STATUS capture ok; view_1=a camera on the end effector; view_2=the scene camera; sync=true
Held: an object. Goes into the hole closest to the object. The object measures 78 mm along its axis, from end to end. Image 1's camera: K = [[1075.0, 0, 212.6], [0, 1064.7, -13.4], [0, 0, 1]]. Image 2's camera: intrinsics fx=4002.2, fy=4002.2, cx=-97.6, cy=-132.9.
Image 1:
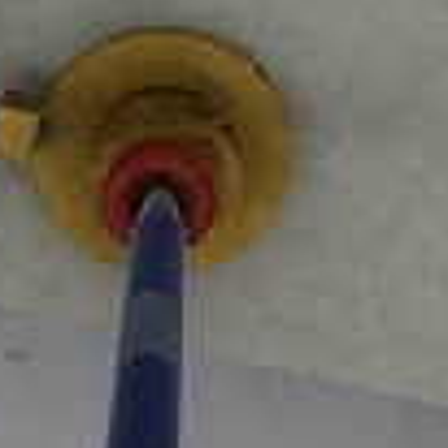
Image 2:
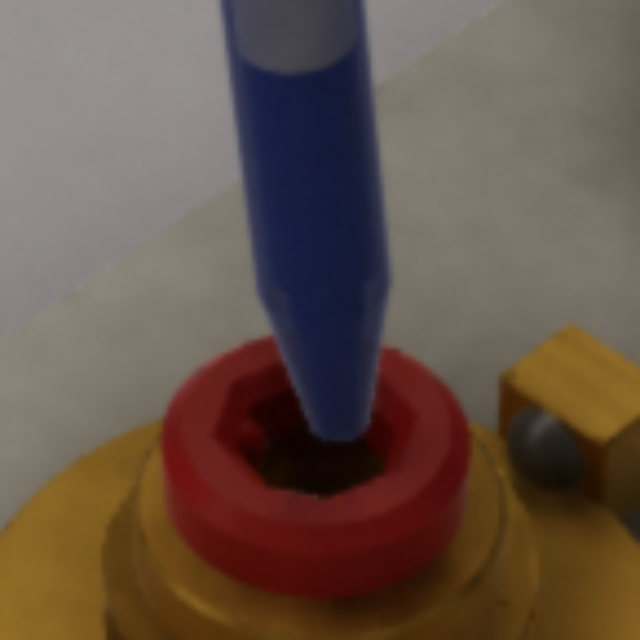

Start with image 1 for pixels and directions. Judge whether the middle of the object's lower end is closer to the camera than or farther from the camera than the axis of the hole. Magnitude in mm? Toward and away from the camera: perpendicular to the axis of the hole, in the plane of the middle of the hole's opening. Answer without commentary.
2 mm closer

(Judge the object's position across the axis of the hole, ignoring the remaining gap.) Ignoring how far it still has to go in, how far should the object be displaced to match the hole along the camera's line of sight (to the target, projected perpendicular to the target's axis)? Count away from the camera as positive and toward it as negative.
+2 mm

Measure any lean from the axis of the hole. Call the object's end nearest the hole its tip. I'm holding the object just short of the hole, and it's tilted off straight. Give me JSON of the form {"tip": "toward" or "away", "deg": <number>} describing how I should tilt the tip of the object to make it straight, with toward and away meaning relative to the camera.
{"tip": "away", "deg": 6}

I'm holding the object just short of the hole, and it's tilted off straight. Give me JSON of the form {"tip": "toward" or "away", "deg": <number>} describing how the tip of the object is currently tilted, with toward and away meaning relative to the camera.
{"tip": "toward", "deg": 6}
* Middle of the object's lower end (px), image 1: [161, 197]
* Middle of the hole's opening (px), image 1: [157, 205]
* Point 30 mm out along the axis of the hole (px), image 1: [148, 307]
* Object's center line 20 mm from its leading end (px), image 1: [155, 275]
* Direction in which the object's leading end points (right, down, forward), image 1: [-0.01, -0.33, 0.95]
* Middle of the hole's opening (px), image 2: [315, 425]
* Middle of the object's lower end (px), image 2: [339, 424]
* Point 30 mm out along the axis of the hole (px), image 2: [317, 28]
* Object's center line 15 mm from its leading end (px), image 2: [317, 222]
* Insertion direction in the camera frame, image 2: [0.06, 0.79, 0.61]
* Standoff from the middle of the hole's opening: 2 mm
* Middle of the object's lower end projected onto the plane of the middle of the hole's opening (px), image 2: [339, 444]
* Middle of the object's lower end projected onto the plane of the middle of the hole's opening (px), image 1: [161, 193]

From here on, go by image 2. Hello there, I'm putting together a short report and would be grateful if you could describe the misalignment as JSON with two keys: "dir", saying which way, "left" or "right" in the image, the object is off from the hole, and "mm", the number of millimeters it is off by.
{"dir": "right", "mm": 1}

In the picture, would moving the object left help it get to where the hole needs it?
Yes
